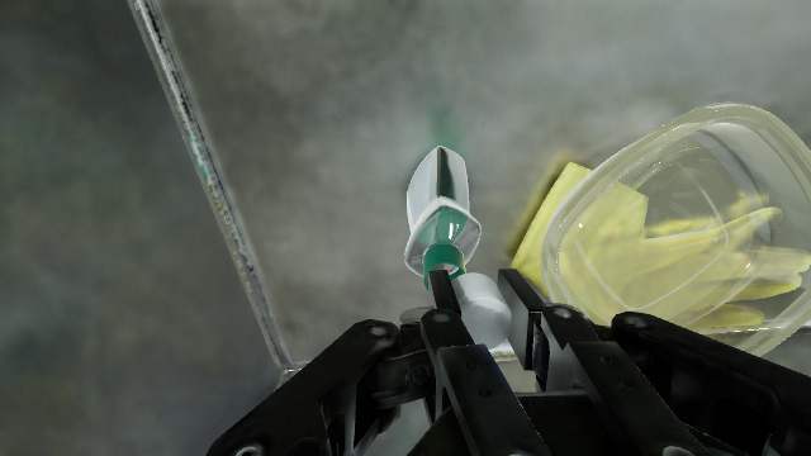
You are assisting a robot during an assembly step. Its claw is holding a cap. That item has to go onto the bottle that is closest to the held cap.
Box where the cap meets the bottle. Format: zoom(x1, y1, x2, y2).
zoom(380, 160, 610, 390)
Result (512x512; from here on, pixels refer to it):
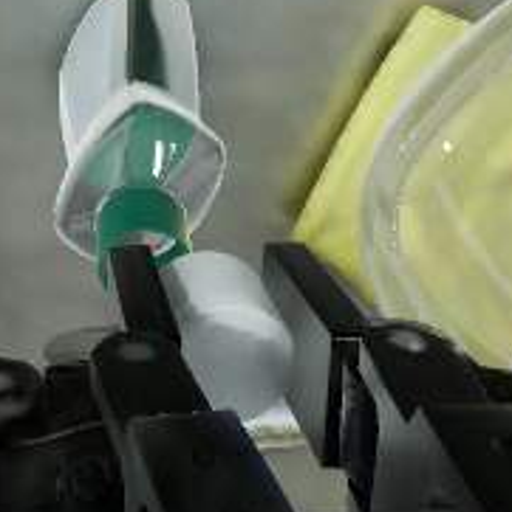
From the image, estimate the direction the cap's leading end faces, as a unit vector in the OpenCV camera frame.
[-0.07, -0.35, 0.94]
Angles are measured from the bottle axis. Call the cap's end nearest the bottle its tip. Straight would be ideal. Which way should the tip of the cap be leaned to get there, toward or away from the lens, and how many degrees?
Toward the lens, 8°
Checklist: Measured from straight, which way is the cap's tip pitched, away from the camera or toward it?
The tip is pitched 8° away from the camera.
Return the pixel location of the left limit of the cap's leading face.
[137, 321]
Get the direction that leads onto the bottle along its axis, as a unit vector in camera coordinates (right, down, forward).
[0.02, -0.49, 0.87]
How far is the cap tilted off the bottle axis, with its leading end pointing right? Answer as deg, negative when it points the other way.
-7
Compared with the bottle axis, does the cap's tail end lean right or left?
Right
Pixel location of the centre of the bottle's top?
[145, 268]
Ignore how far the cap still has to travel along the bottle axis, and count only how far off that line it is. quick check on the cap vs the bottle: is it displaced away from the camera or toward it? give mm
toward the camera, 12 mm
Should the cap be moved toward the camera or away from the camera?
away from the camera
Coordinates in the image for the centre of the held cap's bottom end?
[201, 309]
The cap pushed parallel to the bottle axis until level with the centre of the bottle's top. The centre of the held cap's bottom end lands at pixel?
[185, 215]
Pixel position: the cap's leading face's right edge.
[265, 298]
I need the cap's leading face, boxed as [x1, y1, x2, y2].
[137, 251, 265, 365]
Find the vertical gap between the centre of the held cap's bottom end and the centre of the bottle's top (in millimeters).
30 mm
